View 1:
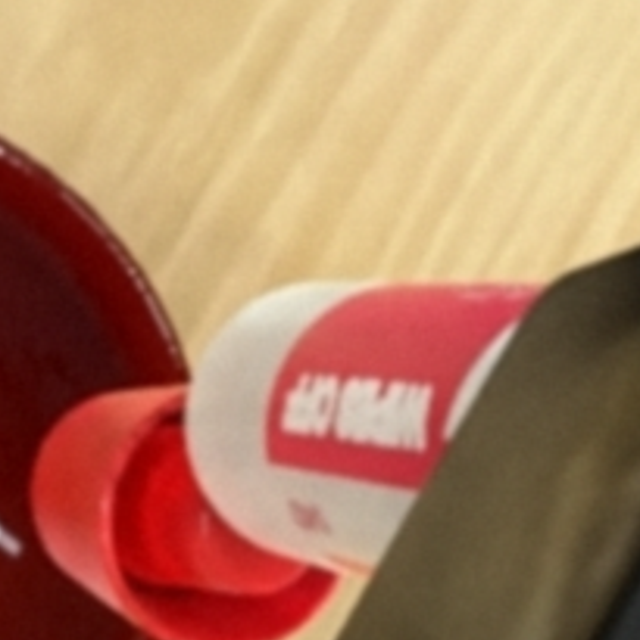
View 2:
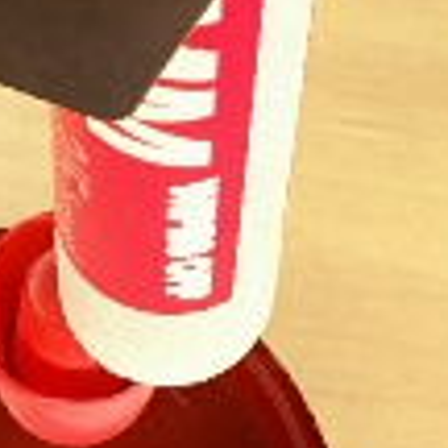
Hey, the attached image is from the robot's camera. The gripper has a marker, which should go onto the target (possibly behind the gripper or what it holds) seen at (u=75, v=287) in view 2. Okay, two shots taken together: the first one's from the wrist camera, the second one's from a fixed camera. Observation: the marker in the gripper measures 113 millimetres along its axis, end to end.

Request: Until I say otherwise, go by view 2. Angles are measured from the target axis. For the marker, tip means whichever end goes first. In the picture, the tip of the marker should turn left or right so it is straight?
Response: left
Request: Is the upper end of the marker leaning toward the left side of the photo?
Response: Yes
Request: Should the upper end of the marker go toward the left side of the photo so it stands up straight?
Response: No
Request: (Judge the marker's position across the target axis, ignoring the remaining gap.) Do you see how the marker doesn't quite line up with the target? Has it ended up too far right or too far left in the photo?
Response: It's ended up too far right.
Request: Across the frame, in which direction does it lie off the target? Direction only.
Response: right
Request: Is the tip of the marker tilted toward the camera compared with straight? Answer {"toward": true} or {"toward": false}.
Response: {"toward": true}
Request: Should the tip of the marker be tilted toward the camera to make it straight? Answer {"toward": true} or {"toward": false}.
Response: {"toward": false}
